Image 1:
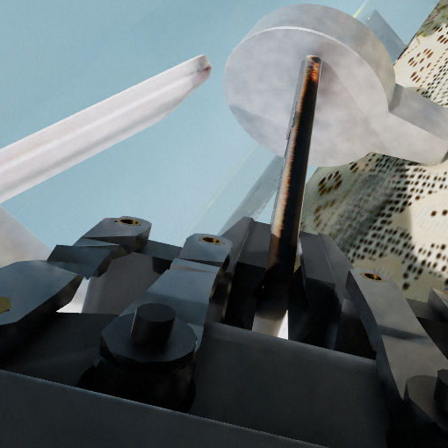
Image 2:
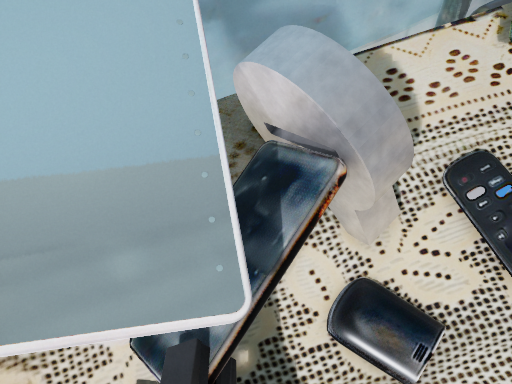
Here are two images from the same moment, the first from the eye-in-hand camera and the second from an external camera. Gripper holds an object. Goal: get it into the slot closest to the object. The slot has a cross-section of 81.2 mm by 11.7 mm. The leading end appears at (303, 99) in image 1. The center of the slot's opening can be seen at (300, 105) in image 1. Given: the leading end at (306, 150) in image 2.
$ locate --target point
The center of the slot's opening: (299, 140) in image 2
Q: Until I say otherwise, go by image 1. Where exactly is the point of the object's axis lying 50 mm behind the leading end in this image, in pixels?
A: (295, 145)

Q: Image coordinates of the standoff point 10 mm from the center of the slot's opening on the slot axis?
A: (296, 114)

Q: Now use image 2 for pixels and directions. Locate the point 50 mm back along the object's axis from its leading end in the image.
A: (264, 214)

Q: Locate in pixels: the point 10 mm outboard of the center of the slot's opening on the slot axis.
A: (289, 150)

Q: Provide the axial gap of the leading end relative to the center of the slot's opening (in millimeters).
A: 4 mm

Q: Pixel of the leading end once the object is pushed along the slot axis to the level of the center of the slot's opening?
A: (310, 146)

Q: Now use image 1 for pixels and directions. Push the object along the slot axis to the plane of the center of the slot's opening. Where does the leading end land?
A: (305, 96)

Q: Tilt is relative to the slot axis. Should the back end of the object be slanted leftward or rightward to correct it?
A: It should be slanted leftward.

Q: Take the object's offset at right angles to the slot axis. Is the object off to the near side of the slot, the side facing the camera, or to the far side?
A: near

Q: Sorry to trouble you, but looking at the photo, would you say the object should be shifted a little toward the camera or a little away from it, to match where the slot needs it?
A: away

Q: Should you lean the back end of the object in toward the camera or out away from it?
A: away

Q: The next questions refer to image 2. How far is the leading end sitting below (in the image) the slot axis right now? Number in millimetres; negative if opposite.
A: 8

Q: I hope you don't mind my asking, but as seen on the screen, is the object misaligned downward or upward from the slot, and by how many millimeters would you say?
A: Downward, 8 mm
